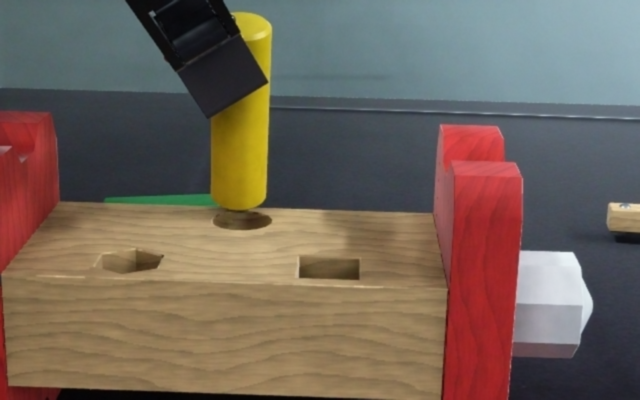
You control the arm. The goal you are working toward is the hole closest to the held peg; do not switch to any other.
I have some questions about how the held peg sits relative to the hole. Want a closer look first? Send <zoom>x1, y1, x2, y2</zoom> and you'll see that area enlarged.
<zoom>160, 70, 370, 280</zoom>
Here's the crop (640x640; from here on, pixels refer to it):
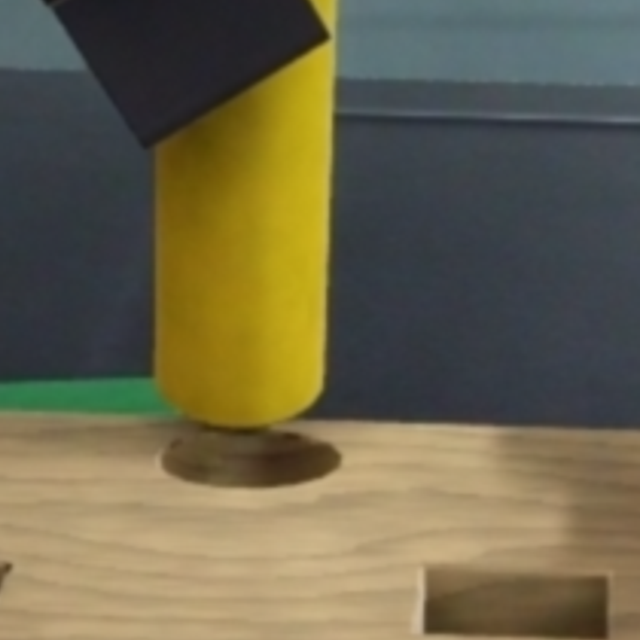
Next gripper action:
Swing the held peg's top 16.9 deg further from the camera, pivoting on its bottom. Move the held peg 0.9 mm to the right and 8.6 mm nearer to the camera. Then slide it straight in.
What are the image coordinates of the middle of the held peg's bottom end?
[239, 386]
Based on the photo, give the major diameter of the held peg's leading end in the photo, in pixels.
167
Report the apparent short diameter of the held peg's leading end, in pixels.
94
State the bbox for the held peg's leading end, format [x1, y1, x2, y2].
[155, 340, 322, 434]
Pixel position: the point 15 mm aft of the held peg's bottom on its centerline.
[241, 250]
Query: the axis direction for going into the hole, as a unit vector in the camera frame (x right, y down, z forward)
[-0.02, 0.95, 0.30]
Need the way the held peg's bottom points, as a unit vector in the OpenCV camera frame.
[-0.06, 0.82, 0.56]
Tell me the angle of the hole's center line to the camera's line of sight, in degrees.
71.3
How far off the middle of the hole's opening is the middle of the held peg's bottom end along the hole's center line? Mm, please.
4.2 mm
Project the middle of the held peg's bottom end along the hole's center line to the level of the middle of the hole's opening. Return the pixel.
[238, 429]
